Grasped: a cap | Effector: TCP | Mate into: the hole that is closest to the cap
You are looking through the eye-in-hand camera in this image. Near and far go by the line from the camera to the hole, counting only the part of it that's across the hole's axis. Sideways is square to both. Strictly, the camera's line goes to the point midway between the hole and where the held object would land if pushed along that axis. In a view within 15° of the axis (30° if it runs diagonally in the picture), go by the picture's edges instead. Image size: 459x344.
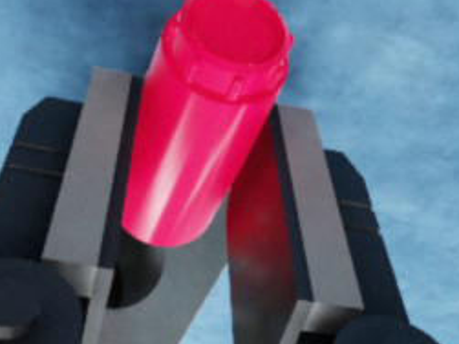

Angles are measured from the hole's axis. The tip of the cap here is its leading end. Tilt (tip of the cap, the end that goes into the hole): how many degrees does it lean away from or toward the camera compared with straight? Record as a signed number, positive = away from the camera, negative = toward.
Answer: 8°

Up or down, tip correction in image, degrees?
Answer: Up 12°

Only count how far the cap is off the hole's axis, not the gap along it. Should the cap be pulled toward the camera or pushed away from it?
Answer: pulled
